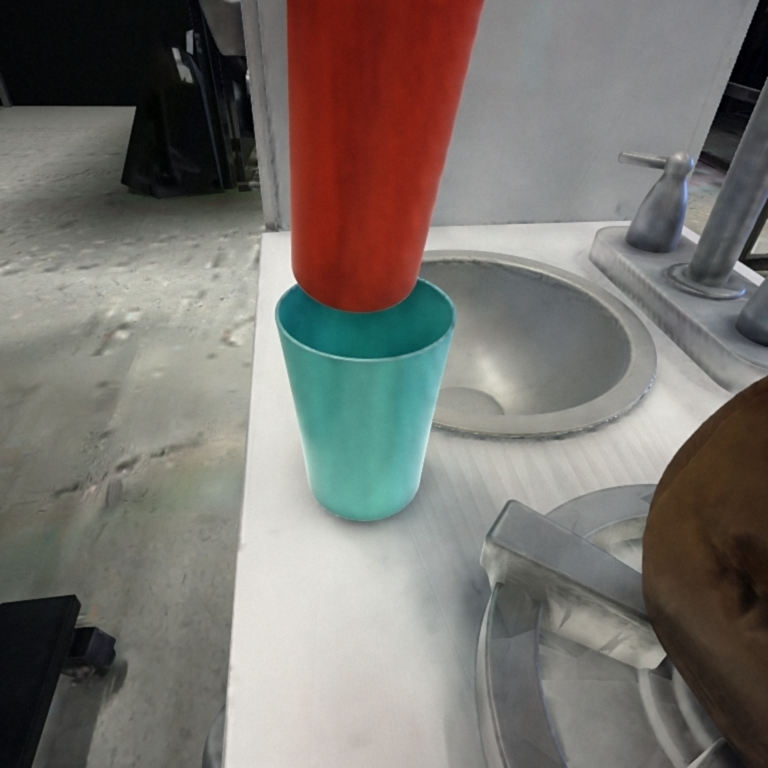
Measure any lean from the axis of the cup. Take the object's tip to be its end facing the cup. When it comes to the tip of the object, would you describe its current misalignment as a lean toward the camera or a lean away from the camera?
Away
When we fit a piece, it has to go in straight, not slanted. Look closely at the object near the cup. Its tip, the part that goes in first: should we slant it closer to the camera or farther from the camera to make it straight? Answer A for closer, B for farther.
A
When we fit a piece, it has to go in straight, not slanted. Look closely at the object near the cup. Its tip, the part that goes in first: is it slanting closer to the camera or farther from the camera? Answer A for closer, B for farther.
B
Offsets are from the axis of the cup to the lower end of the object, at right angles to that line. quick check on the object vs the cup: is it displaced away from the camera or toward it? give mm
away from the camera, 7.9 mm
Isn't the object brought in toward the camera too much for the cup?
No
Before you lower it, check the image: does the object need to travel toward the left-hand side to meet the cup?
No
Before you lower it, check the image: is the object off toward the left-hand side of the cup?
Yes
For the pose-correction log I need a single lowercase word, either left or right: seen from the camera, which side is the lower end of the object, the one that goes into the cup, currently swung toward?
left
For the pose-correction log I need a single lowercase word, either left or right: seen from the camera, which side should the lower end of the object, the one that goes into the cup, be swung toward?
right
